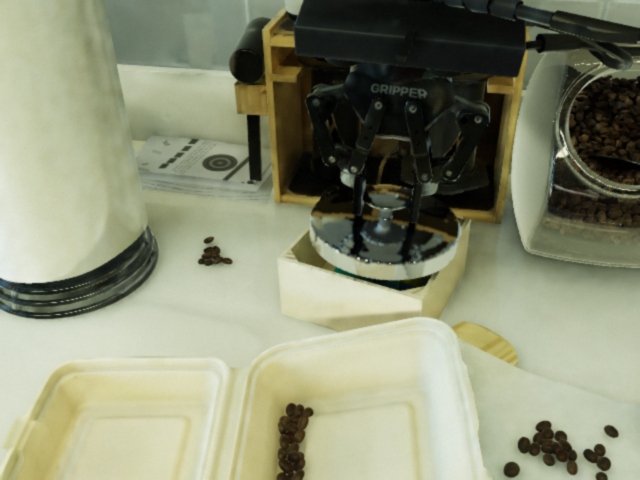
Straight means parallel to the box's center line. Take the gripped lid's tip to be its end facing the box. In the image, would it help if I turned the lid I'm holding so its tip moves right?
Yes
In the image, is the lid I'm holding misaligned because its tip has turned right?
No
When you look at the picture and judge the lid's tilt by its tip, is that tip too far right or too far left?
The tip is too far left.
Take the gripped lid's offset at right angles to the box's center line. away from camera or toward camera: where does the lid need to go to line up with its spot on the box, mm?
away from camera, 12 mm
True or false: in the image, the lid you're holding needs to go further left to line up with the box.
True
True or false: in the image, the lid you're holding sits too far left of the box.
False
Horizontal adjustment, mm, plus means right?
-5 mm
